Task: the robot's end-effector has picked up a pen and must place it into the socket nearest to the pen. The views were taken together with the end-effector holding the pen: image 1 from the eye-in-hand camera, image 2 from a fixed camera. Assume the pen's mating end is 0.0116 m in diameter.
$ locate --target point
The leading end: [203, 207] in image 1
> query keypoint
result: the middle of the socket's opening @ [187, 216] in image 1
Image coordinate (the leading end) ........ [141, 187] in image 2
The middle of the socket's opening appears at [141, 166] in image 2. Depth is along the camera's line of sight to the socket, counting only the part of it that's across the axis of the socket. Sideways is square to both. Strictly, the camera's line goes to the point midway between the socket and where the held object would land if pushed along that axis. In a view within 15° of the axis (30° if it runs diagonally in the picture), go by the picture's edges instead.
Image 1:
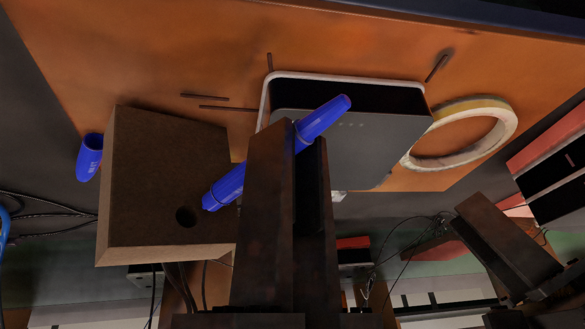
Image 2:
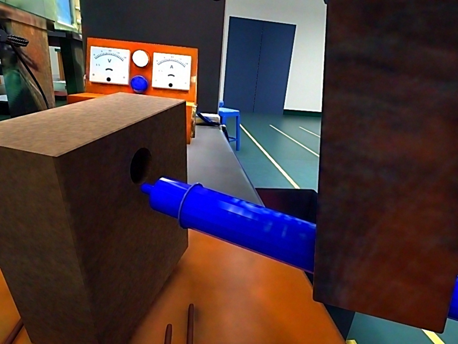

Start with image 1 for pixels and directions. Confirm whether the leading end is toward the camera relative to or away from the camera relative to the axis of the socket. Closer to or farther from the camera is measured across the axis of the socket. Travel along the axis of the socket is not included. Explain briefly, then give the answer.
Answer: Image 1: leading end at [203, 207], socket at [187, 216]
Image 2: leading end at [141, 187], socket at [141, 166]
Let g be the gap along the axis, d the offset away from image 1's camera, and s the offset downward in image 1
s ≈ 2.8 mm
In image 1 it looks 9.5 mm out along the axis: 0.49 g + 0.87 d - 0.01 s = 9.5
In image 2 it looks 1.4 mm out along the axis: 0.85 g - 0.16 d - 0.49 s = 1.4
Solving: g = 4.8 mm, d = 8.2 mm
So: away
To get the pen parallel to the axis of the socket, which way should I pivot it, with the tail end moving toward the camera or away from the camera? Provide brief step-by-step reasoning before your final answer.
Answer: If it were straight, the pen would be seen about 32° from end-on
It's seen about 39° from end-on
Its tail end leans 39 - 32 = 7° away from the camera, so its leading end points toward the camera
So: toward
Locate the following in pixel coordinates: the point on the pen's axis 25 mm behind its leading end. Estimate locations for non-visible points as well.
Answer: [227, 190]
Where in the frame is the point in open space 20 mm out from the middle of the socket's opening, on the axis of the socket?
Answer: [201, 203]
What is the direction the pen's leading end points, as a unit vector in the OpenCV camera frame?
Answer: [-0.69, 0.47, 0.55]
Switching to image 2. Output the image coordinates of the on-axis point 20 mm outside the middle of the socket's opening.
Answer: [191, 175]
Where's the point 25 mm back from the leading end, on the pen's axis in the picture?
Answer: [204, 208]
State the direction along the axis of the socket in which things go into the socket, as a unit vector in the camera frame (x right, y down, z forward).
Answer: [-0.96, -0.17, 0.24]
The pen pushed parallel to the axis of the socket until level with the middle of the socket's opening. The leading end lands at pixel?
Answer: [129, 184]
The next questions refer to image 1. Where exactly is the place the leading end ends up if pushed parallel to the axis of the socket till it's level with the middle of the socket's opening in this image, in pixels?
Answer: [200, 210]
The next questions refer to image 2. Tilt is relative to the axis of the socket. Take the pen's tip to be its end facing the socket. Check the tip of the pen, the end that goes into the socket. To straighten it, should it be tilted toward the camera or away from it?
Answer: Toward the camera
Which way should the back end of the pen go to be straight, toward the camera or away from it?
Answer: Away from the camera, by 6°.
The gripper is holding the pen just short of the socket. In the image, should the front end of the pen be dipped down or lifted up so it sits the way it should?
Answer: down
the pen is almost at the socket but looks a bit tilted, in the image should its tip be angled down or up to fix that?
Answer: its tip should be angled down.
